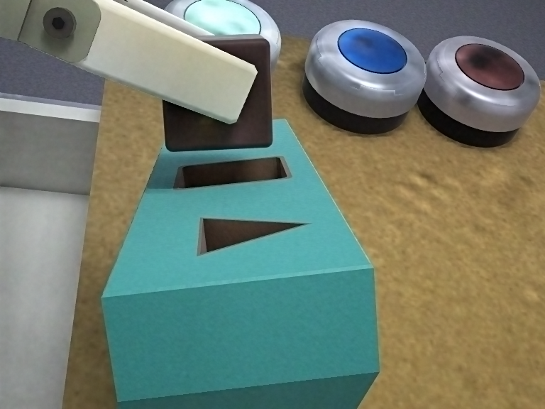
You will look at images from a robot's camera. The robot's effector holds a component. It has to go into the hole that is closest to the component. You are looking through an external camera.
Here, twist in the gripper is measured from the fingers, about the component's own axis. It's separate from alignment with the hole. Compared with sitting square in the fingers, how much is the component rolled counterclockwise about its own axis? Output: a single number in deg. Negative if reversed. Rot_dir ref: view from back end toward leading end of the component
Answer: 5
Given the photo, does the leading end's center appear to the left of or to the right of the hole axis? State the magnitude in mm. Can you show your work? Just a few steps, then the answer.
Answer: Leading end at (218, 141), hole at (231, 171)
Gap along the axis ≈ 11.6 mm
Pushed straight in, it lands at (222, 177)
Its miss has a component of 9.6 px left
Scale that way ≈ 3.11 px/mm
Offset = 9.6 / 3.11 = 3.1 mm
=> 3.1 mm left
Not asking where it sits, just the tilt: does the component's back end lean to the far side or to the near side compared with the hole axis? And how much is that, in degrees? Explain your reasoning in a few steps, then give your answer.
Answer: If it were straight, the component would be seen about 80° from end-on
It's seen about 79° from end-on
Its back end leans 80 - 79 = 1° to the near side, so its leading end points to the far side
=> 1° to the near side
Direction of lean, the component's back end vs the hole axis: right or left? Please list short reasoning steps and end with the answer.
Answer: Leading end at (218, 141)
30 mm back along its center line: (214, 43)
If it were straight, that would be at (208, 43)
The difference has a component of 5.9 px right
At about 3.31 px/mm, that's 5.9 / 3.31 = 1.8 mm
Its back end leans asin(1.8 / 30) = 3° that way, so its leading end points left
=> right
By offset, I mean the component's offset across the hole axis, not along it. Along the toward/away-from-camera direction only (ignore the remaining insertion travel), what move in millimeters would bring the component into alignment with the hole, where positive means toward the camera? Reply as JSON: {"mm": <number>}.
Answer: {"mm": -7.0}
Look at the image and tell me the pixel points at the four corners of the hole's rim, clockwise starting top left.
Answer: (182, 166), (279, 156), (287, 177), (177, 189)
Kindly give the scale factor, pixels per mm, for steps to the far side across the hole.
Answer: 0.6
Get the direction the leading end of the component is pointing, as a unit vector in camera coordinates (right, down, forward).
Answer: [0.03, 0.96, 0.27]
